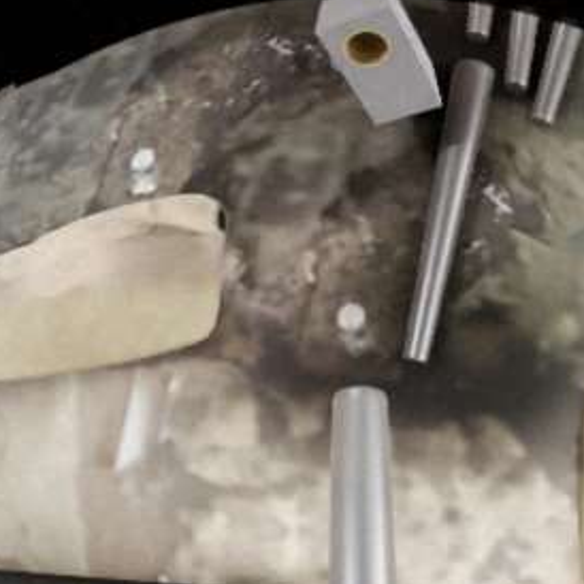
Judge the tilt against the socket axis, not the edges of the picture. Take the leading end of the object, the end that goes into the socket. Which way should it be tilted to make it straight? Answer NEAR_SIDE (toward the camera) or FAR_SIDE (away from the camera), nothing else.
FAR_SIDE
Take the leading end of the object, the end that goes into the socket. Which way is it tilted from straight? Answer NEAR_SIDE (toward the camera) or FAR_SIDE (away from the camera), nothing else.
NEAR_SIDE
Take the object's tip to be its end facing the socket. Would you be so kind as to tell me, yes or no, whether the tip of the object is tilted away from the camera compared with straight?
No
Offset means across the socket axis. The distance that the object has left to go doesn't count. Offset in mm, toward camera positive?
-9.3 mm
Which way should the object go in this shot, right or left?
It should go right.
